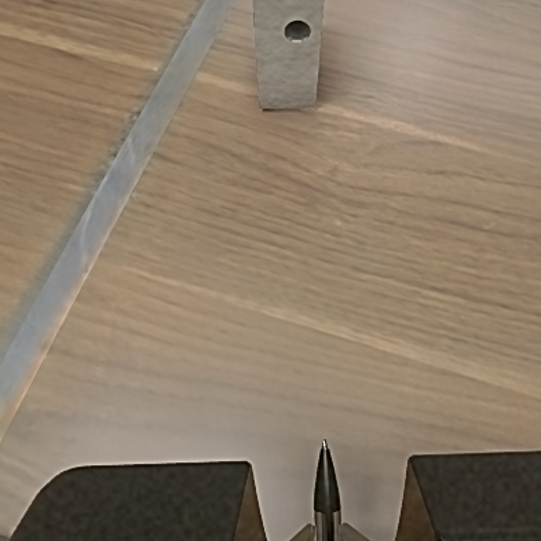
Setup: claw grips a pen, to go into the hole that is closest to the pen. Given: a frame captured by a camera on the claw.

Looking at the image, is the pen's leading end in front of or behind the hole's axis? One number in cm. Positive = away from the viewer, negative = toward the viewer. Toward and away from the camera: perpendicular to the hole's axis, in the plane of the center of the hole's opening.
0.3
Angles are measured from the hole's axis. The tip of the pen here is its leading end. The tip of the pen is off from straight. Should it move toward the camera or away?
away
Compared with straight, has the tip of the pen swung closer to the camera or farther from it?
closer
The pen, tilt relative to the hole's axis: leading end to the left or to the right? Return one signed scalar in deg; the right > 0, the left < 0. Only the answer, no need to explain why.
0.8
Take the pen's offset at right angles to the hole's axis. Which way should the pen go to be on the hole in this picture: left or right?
left
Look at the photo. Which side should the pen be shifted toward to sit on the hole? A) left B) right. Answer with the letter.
A
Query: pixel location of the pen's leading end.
[324, 439]
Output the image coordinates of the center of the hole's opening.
[297, 31]
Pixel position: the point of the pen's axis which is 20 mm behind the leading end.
[327, 508]
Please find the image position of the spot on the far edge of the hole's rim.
[298, 42]
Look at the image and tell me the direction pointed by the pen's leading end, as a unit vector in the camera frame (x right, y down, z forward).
[-0.04, -0.99, 0.10]
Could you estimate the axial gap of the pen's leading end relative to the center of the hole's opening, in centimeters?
16.1 cm
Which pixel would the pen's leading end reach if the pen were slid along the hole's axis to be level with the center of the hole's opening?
[302, 36]
